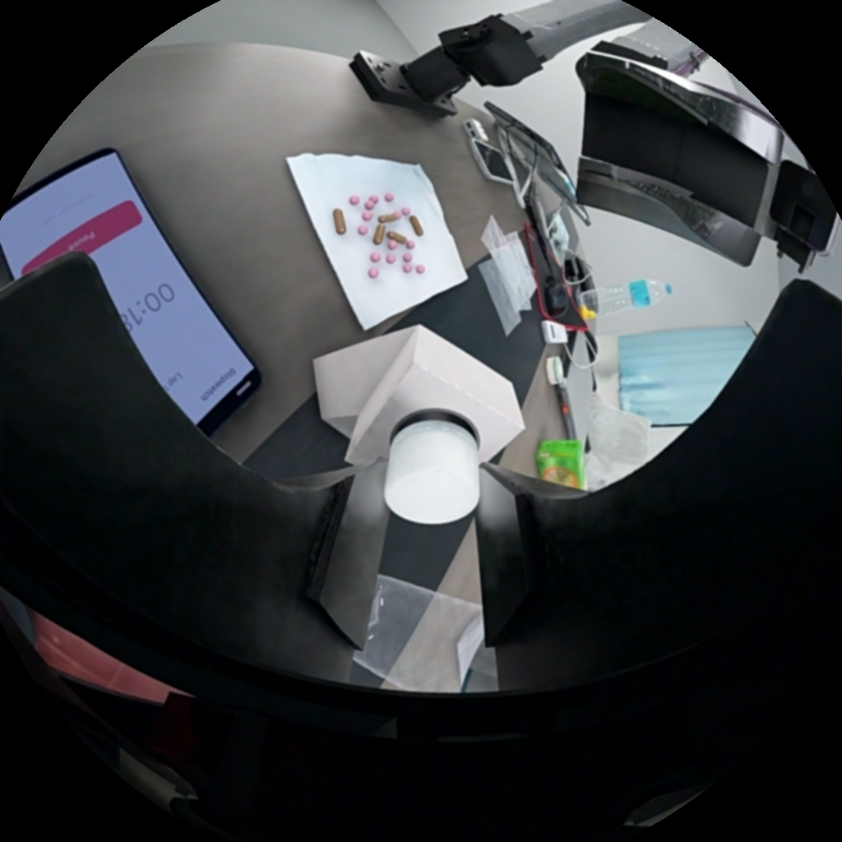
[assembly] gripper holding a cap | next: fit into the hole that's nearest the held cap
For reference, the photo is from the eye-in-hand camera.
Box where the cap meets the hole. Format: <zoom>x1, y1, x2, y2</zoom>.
<zoom>360, 370, 520, 530</zoom>
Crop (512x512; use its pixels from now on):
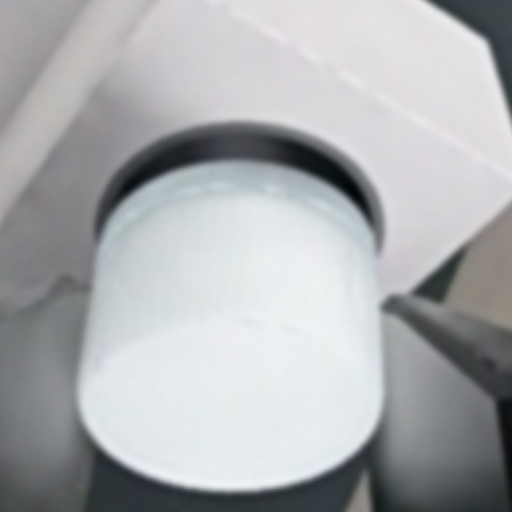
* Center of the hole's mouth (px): (239, 237)
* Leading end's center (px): (236, 266)
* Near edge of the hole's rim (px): (243, 130)
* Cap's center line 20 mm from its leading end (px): (230, 410)
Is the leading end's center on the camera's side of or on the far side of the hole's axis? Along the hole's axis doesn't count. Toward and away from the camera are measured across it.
Camera's side
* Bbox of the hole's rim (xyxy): [106, 132, 373, 326]
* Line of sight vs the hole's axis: 44 degrees
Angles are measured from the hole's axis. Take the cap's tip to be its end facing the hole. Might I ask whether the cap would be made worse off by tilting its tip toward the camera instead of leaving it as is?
Yes
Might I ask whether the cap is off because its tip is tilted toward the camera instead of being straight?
Yes
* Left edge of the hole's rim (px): (104, 232)
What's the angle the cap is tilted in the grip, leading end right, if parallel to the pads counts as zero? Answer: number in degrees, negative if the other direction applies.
0
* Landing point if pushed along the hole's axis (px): (238, 217)
